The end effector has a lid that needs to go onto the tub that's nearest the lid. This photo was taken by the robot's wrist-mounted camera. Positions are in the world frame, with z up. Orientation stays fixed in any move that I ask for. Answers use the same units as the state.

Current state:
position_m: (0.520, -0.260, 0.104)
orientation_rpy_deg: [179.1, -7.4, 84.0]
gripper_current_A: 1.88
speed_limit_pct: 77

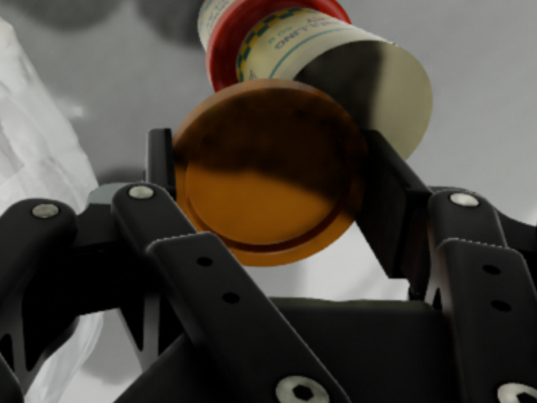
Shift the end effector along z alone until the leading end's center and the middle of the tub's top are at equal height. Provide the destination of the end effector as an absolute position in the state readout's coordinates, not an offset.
(0.520, -0.260, 0.098)
